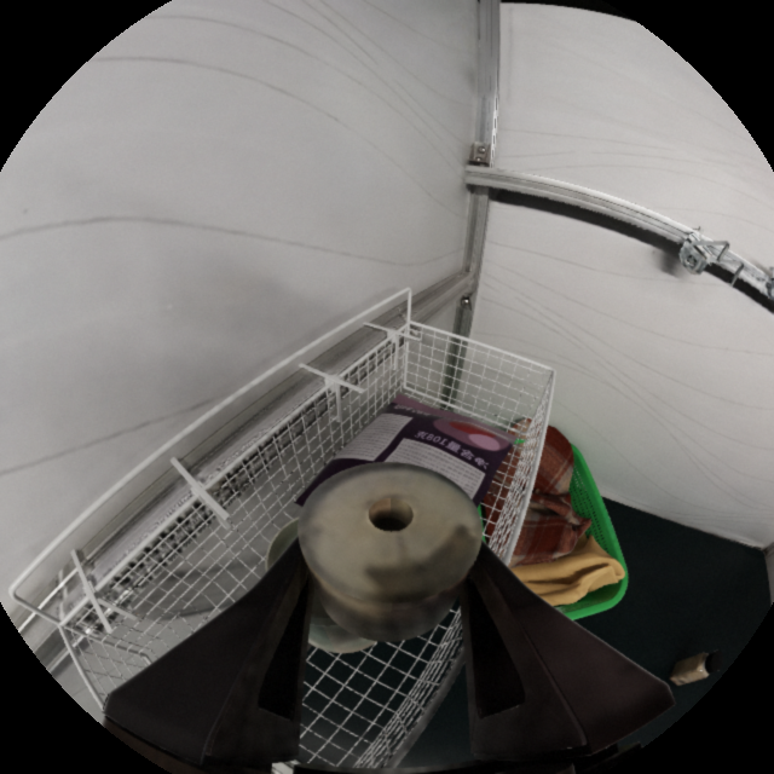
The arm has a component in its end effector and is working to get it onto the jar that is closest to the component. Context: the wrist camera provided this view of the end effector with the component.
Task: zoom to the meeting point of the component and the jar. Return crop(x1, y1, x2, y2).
crop(200, 380, 590, 770)
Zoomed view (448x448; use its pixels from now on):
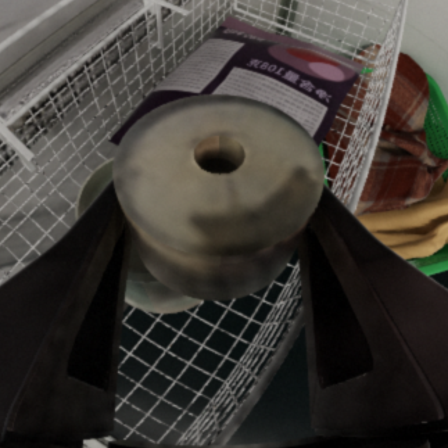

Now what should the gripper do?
Tilt the component's top 3° left and 11° to the near side, pivoting on its lower end. Shift the component 22.2 mm left and 13.2 mm to the far side. Then slide it straight on.

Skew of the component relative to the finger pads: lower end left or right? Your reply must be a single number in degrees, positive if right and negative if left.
0

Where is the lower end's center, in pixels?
x=215, y=226

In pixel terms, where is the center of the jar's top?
x=140, y=208

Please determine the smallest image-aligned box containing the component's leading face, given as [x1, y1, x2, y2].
[134, 166, 296, 300]

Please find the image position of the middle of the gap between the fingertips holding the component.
x=216, y=192

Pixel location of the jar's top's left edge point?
x=74, y=215

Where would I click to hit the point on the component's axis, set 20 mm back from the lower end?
x=217, y=192

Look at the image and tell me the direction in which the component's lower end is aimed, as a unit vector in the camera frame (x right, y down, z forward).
[-0.02, 0.90, 0.43]

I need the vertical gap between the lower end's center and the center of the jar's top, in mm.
5.9

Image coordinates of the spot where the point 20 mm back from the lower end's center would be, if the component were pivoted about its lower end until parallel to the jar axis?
x=217, y=205

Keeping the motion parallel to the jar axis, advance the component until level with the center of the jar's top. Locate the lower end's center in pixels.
x=215, y=231
